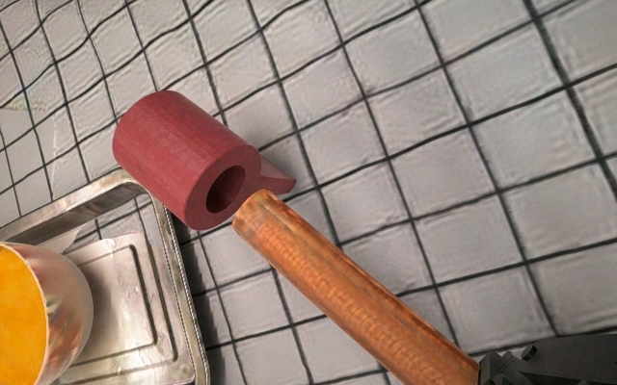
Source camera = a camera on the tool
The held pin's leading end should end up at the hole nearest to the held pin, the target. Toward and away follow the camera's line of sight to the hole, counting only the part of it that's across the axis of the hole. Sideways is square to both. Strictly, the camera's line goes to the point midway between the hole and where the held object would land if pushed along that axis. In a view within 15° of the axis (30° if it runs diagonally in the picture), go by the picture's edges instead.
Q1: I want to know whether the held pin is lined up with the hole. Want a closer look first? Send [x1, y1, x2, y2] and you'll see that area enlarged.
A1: [160, 120, 420, 380]
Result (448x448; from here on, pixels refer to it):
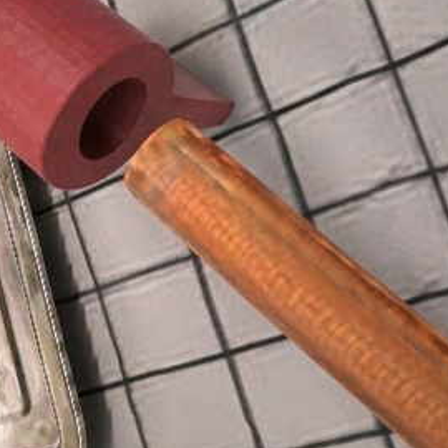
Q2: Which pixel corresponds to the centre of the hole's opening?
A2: (113, 119)
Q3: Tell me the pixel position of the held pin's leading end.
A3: (152, 152)
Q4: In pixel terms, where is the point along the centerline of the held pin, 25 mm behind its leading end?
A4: (220, 210)
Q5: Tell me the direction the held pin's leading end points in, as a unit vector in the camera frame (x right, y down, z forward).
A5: [-0.76, -0.61, 0.25]
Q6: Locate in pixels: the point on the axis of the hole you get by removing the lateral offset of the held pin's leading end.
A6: (152, 151)
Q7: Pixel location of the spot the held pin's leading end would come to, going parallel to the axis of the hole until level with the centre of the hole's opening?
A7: (113, 120)
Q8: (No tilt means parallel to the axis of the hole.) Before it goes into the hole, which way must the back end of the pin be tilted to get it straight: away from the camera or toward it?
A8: The back end must be tilted 6° toward the camera.
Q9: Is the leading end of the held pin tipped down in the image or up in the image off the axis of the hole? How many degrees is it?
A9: Up, 1 degree
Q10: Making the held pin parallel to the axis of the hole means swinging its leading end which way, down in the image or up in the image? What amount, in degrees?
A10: Down, 1 degree
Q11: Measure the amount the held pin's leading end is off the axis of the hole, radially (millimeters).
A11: 0 mm
